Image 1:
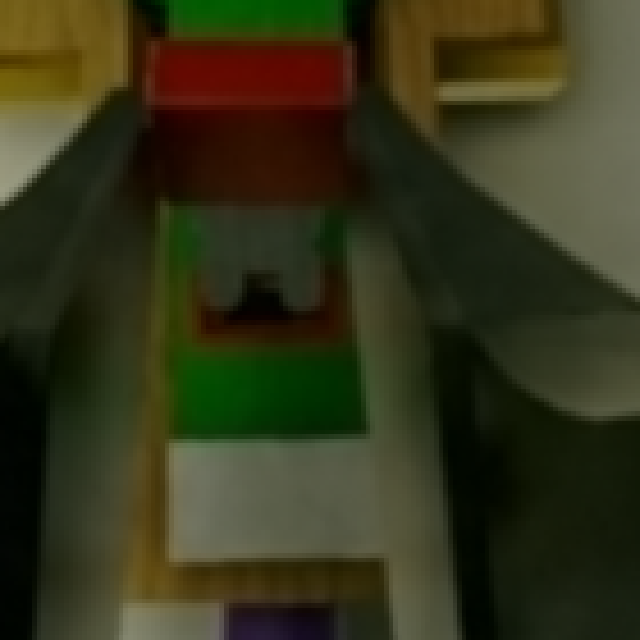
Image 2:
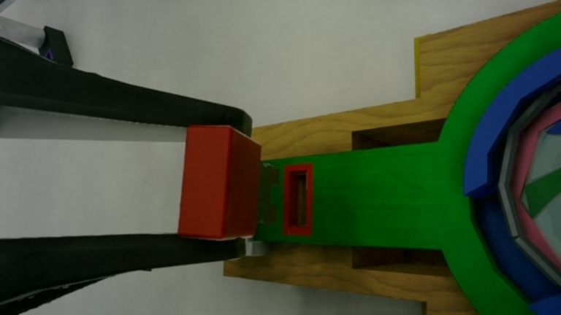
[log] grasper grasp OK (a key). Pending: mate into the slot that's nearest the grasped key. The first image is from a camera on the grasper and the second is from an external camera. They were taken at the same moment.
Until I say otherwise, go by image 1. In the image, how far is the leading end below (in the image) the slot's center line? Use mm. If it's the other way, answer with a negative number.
-0.3

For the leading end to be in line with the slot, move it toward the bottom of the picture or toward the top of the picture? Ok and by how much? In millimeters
0.3 mm down

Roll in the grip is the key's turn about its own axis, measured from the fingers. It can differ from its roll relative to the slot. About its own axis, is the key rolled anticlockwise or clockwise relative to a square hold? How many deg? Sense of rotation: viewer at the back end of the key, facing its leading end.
2° clockwise

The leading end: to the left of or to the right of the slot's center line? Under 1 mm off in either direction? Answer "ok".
ok

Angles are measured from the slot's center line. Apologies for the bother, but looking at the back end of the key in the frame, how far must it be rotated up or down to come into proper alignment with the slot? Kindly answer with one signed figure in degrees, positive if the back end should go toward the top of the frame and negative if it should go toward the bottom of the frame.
-27°

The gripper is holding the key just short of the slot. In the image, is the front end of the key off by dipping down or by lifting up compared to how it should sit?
down

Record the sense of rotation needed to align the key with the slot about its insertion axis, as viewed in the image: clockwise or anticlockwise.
anticlockwise
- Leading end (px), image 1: (262, 301)
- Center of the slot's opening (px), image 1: (265, 304)
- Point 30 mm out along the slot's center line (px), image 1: (259, 302)
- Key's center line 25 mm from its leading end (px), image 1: (256, 203)
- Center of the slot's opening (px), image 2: (297, 199)
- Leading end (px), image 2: (273, 196)
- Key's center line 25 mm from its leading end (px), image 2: (247, 190)
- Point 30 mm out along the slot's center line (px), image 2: (228, 192)
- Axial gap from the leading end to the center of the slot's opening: 12.1 mm
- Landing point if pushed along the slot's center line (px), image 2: (298, 198)
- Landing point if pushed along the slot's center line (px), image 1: (265, 302)
